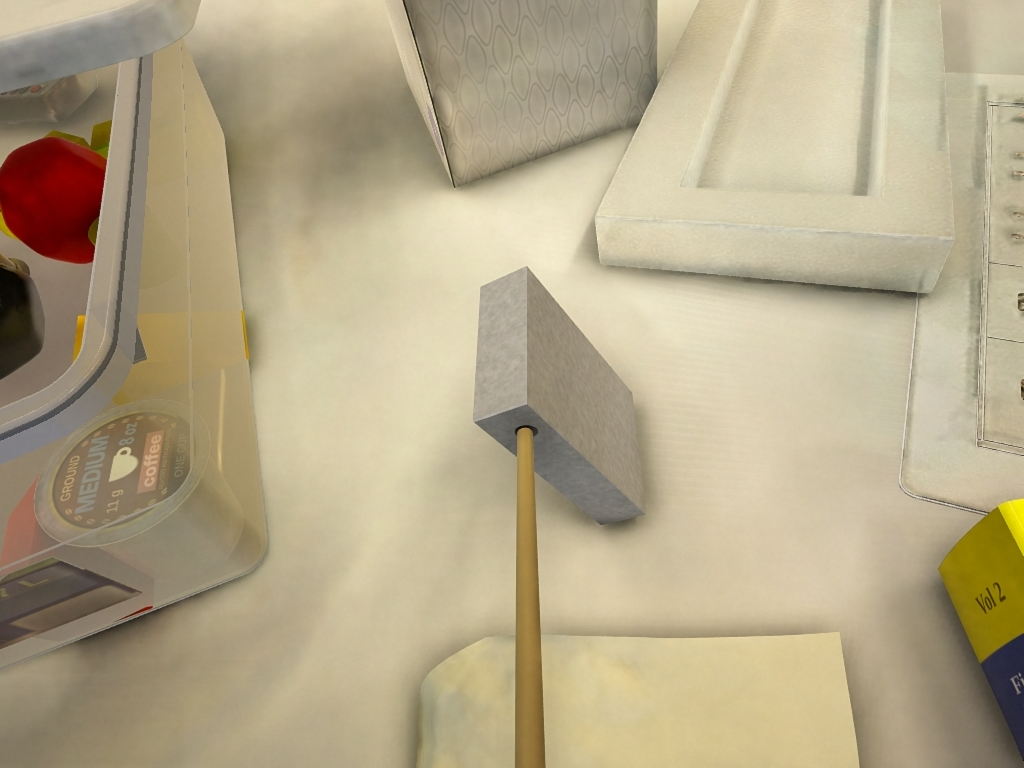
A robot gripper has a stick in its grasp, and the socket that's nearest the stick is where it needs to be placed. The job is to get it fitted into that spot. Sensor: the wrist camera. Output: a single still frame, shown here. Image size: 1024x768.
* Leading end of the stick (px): (525, 432)
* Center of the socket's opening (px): (526, 431)
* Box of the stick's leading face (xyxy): [517, 427, 532, 437]
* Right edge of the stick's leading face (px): (532, 432)
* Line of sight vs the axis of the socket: 58°
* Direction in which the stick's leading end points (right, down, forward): [0.00, -0.68, 0.73]
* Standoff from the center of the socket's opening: 3 mm
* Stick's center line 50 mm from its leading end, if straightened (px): (524, 646)
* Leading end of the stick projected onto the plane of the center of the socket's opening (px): (525, 422)
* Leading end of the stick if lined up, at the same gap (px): (526, 441)
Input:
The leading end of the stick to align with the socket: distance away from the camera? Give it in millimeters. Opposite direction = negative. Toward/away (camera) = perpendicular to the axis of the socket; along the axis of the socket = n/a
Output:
4
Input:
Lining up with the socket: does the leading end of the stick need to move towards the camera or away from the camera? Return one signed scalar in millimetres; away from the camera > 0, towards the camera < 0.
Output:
4
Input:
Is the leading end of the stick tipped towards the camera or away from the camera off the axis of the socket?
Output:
Away
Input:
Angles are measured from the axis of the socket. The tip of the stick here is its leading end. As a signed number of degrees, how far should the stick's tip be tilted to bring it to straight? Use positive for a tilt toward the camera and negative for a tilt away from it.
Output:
+11°
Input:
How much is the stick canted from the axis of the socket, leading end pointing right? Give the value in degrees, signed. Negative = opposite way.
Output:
-1
